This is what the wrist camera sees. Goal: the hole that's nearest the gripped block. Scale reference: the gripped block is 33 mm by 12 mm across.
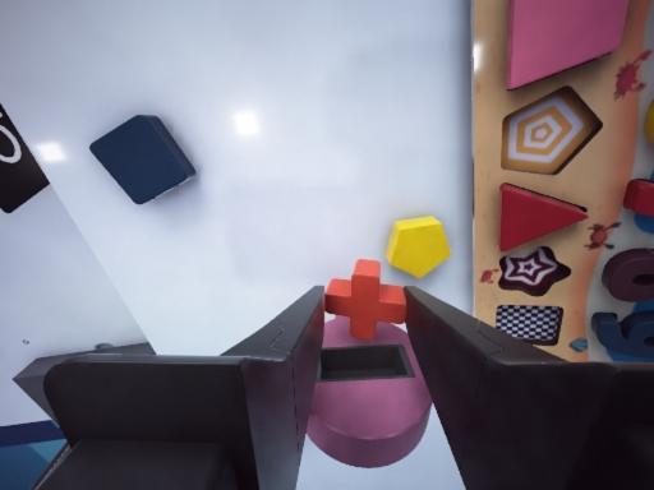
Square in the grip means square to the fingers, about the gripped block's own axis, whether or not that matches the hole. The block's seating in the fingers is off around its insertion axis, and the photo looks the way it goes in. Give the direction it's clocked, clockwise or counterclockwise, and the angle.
clockwise, 11°
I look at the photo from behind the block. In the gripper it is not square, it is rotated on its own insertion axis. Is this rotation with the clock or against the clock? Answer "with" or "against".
with
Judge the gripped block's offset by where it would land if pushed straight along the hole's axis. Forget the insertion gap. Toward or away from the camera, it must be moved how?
Toward the camera
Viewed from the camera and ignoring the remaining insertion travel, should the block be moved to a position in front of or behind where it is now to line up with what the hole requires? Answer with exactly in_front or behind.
in_front
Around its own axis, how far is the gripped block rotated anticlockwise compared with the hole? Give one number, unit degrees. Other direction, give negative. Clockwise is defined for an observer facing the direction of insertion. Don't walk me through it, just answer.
-16
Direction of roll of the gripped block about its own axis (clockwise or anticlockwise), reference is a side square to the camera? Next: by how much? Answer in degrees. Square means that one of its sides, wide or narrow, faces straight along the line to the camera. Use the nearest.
4° clockwise
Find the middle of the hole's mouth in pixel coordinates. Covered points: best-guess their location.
(361, 361)
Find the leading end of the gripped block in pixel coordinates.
(363, 329)
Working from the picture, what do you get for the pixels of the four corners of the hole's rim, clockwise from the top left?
(320, 349), (397, 346), (408, 375), (320, 379)
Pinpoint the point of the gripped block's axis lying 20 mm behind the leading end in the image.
(365, 293)
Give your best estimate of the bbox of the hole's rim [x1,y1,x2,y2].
[320, 346, 408, 379]
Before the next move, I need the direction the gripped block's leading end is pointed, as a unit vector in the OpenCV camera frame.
[0.01, 0.89, 0.45]
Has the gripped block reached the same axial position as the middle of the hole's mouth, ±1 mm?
no
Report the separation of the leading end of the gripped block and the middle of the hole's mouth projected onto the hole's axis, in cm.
1.07
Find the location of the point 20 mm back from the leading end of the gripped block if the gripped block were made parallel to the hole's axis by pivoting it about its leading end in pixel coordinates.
(365, 292)
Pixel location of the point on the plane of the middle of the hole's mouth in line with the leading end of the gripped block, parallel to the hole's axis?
(362, 346)
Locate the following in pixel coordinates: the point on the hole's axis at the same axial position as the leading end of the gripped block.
(362, 343)
